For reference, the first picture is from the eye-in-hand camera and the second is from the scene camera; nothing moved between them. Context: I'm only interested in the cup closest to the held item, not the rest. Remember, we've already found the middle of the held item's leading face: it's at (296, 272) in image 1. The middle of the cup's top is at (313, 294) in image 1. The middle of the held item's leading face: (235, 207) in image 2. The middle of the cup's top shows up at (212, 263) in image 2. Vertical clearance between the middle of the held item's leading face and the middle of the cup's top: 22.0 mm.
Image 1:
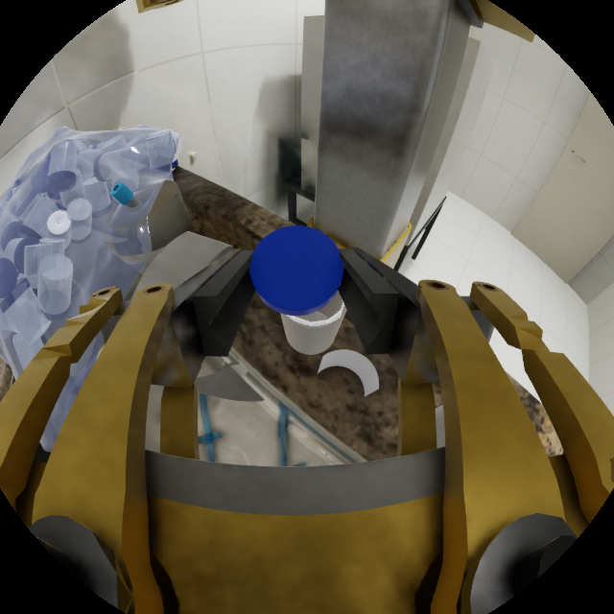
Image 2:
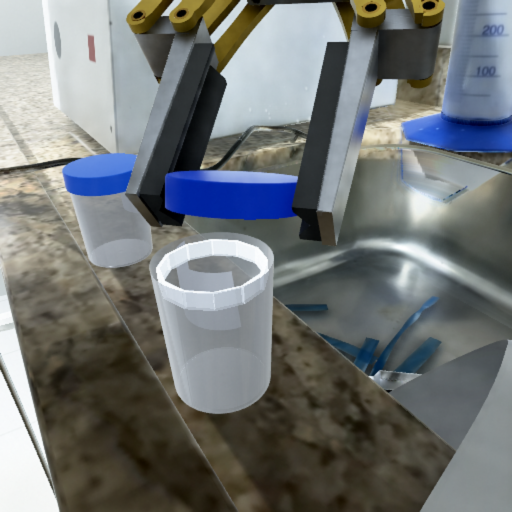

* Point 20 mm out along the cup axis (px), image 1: (315, 273)
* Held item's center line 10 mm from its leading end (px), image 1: (296, 264)
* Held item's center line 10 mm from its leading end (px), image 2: (236, 176)
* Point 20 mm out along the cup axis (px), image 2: (207, 211)
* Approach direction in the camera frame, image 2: [0.04, 0.88, 0.48]
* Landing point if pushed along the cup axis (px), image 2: (239, 265)
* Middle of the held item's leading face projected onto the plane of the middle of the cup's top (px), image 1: (297, 295)
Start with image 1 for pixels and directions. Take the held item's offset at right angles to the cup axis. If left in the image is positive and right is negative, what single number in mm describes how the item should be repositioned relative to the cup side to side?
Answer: -9.7 mm
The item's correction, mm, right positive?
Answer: 9.7 mm
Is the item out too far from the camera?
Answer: No
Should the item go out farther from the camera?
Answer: Yes
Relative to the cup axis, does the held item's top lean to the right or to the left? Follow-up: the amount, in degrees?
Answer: Right, 1°
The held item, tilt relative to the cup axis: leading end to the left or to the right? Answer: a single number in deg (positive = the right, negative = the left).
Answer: -1
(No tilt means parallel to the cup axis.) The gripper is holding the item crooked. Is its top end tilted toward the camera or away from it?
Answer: toward
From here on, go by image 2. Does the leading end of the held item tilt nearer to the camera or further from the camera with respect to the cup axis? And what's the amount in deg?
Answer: Nearer, 14°
